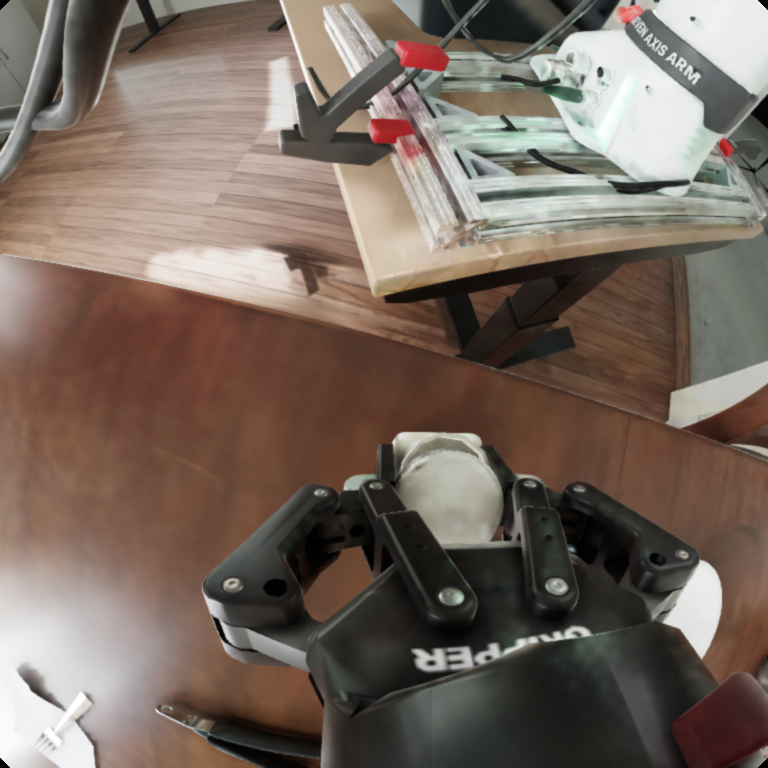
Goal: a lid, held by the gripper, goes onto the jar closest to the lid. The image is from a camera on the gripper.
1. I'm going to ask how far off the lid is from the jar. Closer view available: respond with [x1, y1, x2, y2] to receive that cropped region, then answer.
[370, 390, 620, 640]
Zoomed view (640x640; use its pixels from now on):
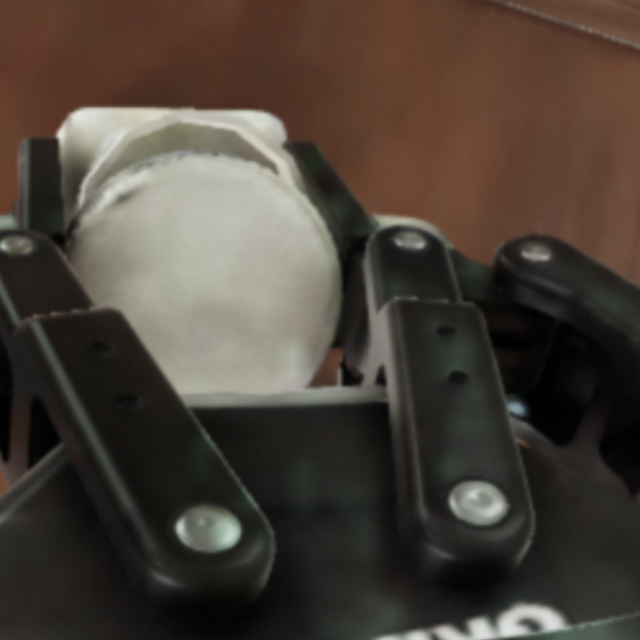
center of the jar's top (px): (198, 230)
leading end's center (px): (193, 292)
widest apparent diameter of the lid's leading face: 285 px
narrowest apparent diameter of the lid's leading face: 273 px
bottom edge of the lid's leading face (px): (192, 429)
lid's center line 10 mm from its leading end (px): (205, 301)
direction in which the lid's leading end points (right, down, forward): [-0.01, 0.20, 0.98]
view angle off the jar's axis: 11°
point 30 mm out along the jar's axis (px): (242, 242)
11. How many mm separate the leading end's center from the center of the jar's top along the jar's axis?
Hard to tell when looking along the axis: probably 0 to 15 mm. A look from the side would help.
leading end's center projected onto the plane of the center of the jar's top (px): (191, 291)
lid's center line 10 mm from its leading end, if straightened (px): (206, 300)
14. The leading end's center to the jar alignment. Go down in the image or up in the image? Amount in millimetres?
10 mm up
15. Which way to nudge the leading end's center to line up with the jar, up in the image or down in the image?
up
